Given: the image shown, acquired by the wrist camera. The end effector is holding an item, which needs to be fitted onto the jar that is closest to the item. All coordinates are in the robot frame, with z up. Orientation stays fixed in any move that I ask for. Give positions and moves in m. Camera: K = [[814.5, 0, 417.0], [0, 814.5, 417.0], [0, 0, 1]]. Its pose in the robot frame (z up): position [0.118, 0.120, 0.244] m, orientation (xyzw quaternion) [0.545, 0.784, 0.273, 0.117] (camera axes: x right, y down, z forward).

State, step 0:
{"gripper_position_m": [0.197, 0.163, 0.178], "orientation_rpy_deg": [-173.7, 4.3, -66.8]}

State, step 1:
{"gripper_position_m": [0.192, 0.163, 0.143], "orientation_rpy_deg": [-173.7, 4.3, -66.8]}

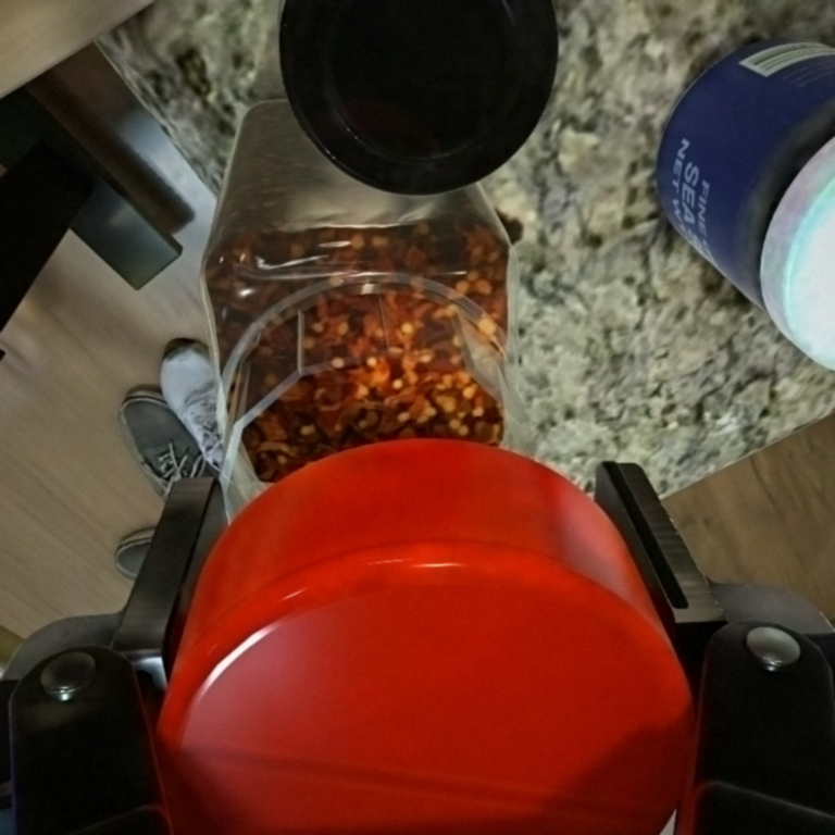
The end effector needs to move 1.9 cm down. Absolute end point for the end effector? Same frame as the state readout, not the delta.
[0.192, 0.163, 0.124]
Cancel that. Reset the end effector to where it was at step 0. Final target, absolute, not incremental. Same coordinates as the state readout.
[0.197, 0.163, 0.178]
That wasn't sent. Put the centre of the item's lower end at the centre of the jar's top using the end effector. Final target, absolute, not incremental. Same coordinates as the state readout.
[0.193, 0.161, 0.113]
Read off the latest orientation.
[-173.7, 4.3, -66.8]
